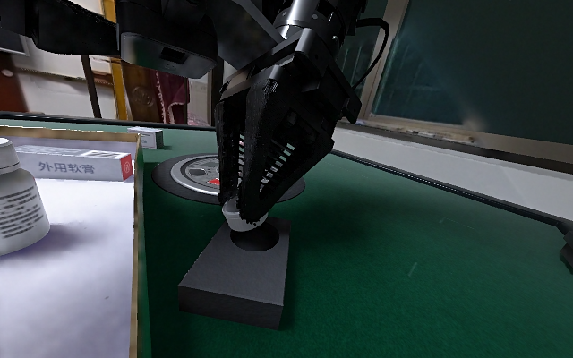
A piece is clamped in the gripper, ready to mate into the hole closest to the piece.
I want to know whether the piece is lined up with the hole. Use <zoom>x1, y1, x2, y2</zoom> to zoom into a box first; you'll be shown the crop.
<zoom>200, 180, 320, 300</zoom>
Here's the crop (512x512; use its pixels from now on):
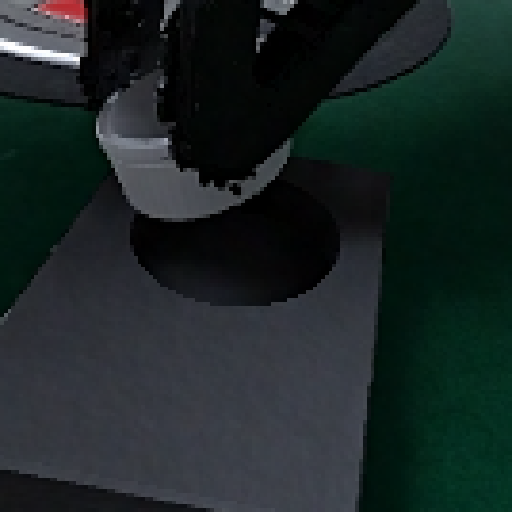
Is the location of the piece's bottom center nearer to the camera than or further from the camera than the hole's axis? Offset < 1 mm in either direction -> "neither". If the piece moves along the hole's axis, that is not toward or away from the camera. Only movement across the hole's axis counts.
further
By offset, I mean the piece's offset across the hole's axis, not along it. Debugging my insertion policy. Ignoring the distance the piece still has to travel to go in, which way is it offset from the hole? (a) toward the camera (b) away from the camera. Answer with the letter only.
b
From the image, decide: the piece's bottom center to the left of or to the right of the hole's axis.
left
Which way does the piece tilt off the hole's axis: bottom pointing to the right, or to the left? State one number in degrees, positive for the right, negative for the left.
22
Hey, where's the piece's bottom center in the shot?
[211, 165]
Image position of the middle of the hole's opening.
[238, 231]
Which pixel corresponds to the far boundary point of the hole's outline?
[243, 172]
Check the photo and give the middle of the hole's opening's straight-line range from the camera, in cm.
14.3 cm
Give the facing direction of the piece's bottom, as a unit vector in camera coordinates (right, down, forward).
[0.21, 0.90, 0.39]
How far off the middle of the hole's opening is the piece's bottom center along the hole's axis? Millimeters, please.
7 mm
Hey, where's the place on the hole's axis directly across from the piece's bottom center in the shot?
[243, 195]
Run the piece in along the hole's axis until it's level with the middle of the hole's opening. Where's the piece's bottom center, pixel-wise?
[207, 200]
